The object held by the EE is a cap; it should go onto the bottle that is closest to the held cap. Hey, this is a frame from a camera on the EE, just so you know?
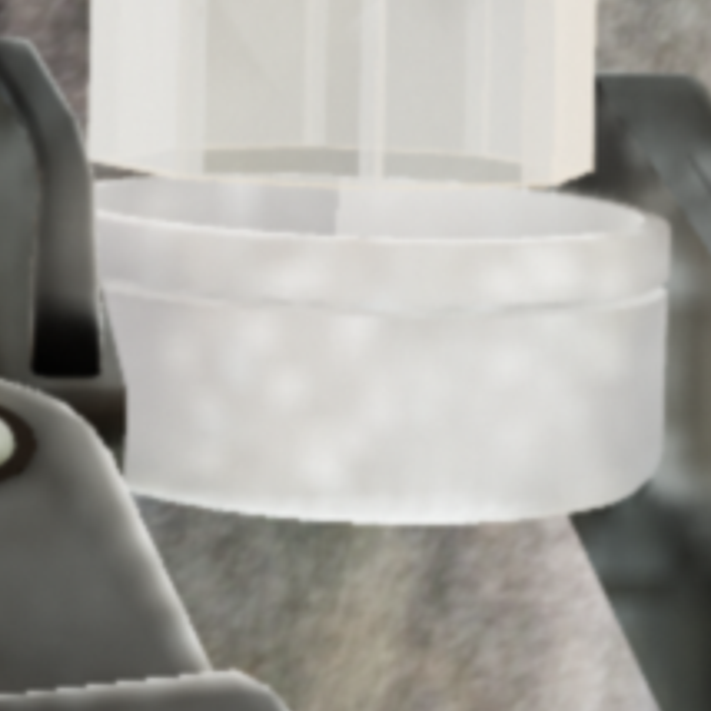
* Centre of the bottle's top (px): (342, 166)
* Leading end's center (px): (355, 205)
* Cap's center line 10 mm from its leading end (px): (349, 421)
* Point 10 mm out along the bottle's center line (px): (338, 382)
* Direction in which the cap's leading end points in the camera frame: [0.03, -1.00, 0.01]
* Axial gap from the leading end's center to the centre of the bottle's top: 1.8 mm
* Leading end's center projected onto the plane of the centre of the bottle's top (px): (356, 166)
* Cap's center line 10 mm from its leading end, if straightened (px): (351, 421)
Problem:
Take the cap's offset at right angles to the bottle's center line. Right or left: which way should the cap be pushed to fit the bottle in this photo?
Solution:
It should be pushed to the left.
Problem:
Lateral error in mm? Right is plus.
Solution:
0.7 mm
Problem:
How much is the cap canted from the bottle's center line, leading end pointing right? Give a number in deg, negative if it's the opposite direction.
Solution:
0
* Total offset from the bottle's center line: 0.7 mm
